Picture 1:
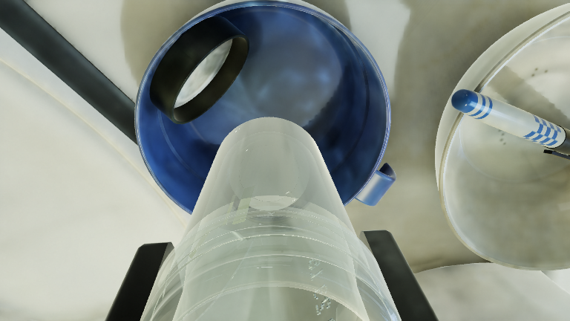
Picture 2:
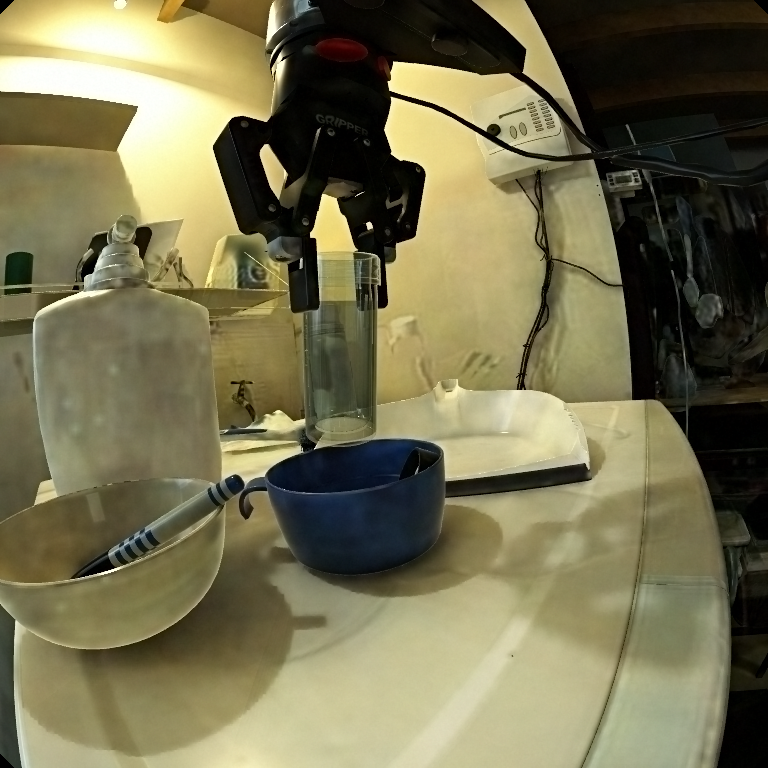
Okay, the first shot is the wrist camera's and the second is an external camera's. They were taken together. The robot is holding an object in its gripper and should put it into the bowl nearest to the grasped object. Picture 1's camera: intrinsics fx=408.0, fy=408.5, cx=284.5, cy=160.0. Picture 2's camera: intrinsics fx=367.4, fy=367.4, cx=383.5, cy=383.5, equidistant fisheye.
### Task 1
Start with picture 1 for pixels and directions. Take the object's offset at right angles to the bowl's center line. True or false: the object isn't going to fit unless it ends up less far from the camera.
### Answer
True
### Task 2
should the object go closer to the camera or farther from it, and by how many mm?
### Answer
closer to the camera, 7 mm
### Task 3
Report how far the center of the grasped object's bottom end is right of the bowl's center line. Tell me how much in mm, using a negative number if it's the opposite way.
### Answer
+1
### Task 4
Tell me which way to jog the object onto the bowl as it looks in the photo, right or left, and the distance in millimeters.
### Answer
Left, 1 millimeter
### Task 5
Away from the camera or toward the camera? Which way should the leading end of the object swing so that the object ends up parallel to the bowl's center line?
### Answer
Toward
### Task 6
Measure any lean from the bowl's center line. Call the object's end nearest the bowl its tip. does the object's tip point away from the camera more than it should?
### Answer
yes
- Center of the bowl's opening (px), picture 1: x=265, y=135
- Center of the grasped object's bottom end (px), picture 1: x=269, y=168
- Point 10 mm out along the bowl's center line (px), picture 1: x=265, y=146
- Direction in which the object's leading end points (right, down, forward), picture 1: [-0.04, -0.30, 0.95]
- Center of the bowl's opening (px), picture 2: x=353, y=460
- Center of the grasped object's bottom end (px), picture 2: x=341, y=434
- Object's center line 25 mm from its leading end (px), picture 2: x=340, y=393
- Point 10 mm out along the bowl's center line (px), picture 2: x=350, y=444
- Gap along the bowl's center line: 16 mm
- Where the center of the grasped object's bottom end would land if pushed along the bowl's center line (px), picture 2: x=345, y=459
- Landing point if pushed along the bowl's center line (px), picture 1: x=268, y=149
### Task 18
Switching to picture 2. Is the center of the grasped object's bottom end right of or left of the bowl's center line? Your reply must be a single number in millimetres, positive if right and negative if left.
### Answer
-5
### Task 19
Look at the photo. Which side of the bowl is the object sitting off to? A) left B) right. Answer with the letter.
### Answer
A
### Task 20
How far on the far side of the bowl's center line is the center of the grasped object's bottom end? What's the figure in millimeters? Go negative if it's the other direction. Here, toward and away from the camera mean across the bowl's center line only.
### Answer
+5
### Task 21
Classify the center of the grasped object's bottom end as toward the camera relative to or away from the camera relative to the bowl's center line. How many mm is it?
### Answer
5 mm away
